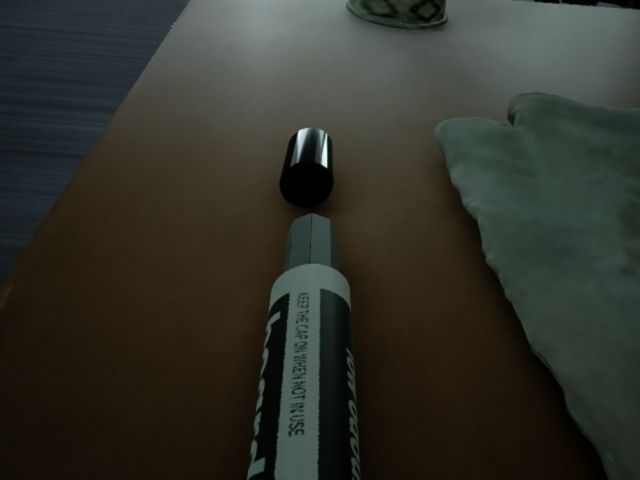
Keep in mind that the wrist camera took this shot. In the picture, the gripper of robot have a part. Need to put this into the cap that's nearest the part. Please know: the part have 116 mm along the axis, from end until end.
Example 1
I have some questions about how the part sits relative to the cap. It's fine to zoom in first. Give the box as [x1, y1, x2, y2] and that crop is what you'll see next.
[120, 110, 440, 430]
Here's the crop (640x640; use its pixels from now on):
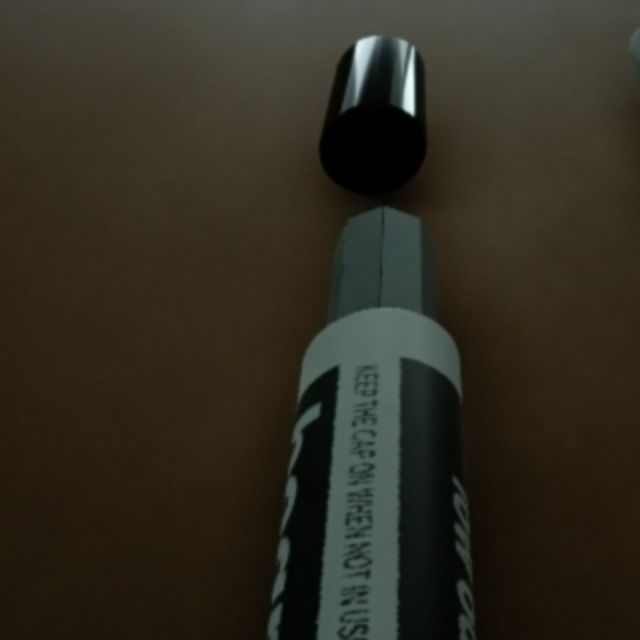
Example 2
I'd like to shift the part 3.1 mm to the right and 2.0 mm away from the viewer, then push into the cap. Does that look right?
No. That move goes the wrong way. Tilt the part's tail end 5 deg away from the viewer, pivoting on its leading end. Shift the part 3.1 mm to the left and 2.0 mm away from the viewer. Then slide it straight in.
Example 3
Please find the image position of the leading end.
(385,248)
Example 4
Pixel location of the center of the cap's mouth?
(372,151)
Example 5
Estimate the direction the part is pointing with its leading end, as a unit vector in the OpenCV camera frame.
[0.01, -0.57, 0.82]
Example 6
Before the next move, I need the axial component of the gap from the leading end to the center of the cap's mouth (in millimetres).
26.6
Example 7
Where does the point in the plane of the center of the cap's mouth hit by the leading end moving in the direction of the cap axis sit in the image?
(393,142)
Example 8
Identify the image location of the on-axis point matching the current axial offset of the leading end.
(361,257)
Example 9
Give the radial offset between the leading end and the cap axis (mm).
3.7
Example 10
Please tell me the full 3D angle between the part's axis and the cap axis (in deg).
5
